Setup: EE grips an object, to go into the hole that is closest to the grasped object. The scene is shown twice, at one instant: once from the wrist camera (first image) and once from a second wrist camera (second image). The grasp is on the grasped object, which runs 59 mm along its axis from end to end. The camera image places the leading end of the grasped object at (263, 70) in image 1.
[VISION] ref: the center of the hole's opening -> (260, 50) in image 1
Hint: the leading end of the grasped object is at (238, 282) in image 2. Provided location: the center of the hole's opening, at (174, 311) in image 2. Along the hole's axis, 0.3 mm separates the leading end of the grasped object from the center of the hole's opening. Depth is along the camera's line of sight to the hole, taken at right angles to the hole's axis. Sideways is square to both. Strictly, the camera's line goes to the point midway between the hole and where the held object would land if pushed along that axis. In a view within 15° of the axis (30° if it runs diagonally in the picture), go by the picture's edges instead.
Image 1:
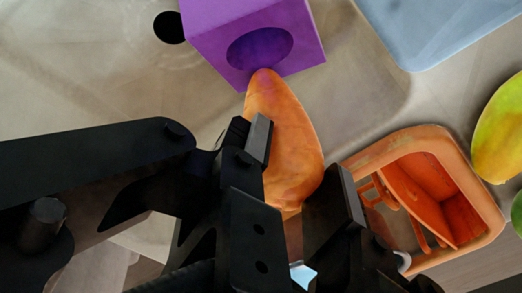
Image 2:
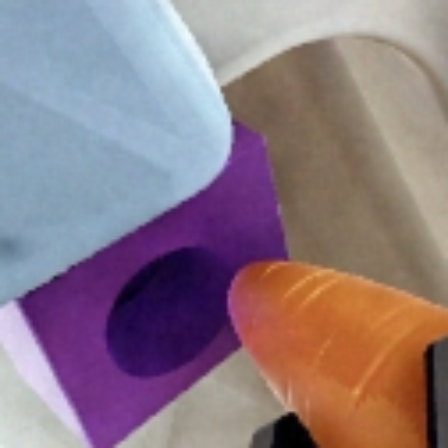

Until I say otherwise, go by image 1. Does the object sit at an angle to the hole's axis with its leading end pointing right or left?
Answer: Right
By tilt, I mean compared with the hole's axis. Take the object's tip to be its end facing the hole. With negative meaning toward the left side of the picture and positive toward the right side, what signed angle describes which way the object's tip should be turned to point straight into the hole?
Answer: -2°
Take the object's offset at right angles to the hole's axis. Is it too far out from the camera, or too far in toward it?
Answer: Too far out from the camera, 13.9 mm.
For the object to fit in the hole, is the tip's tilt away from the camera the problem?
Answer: No
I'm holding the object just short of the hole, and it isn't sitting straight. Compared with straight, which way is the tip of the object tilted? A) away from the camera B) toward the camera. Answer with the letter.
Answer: B
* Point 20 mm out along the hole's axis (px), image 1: (271, 96)
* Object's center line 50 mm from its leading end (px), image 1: (288, 186)
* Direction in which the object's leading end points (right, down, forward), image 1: [-0.19, -0.94, 0.27]
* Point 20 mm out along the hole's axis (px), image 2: (246, 372)
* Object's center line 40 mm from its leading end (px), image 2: (407, 397)
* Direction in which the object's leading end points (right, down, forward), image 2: [-0.75, -0.42, 0.51]
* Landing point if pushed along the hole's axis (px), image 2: (237, 281)
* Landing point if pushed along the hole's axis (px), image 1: (263, 69)
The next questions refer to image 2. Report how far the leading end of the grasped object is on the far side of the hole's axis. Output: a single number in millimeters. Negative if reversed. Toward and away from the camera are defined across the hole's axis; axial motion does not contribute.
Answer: 8.4
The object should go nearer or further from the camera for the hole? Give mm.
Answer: Nearer, 8.4 mm.
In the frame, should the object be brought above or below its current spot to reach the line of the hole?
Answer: Below
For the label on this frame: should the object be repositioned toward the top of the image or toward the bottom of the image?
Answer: Bottom
